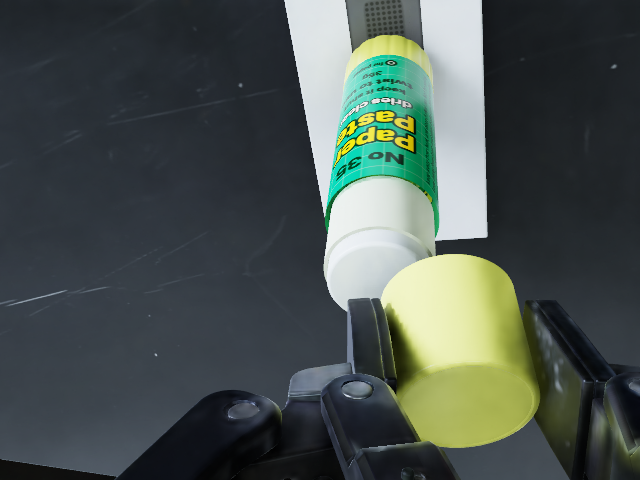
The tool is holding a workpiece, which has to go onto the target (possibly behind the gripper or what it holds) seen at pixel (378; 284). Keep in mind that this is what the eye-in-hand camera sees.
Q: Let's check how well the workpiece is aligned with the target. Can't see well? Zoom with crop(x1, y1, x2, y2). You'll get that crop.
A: crop(260, 100, 640, 480)
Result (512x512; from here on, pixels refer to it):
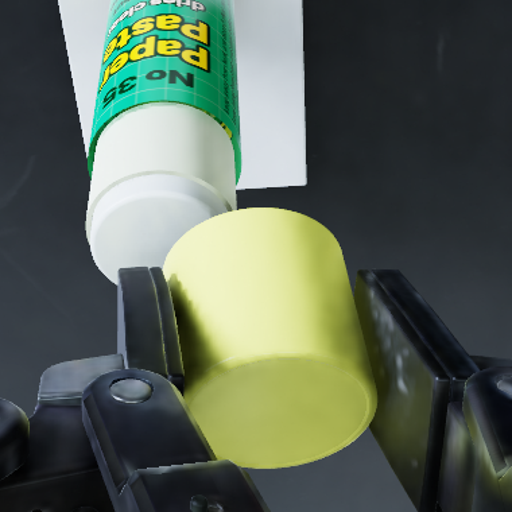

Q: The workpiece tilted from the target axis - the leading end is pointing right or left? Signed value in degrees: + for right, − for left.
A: -5

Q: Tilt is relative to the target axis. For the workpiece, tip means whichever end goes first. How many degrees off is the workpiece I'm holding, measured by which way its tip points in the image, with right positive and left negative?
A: -5°

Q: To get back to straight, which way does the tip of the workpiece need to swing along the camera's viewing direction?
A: Away from the camera

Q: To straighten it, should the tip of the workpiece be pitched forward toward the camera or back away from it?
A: The tip should be pitched back away from the camera.

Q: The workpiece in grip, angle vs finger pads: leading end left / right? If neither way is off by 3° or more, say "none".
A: none

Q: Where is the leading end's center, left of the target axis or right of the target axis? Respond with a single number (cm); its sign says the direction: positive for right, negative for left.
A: +1.56

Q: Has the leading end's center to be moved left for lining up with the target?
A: Yes

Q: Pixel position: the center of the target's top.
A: (160, 248)

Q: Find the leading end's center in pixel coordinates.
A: (251, 272)

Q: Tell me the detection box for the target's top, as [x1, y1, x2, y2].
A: [89, 193, 231, 299]

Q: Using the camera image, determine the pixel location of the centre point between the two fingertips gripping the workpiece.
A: (254, 324)

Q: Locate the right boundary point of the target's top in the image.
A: (232, 249)

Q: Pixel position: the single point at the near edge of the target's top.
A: (157, 192)

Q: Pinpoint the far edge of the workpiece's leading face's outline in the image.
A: (249, 329)

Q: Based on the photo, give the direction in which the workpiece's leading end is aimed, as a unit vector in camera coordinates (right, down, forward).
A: [0.00, -0.67, 0.74]

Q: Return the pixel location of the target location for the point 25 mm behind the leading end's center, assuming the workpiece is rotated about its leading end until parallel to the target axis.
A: (258, 385)

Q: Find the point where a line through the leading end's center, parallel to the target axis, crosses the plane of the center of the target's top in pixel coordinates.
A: (250, 249)

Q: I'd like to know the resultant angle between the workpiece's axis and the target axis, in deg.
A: 7°
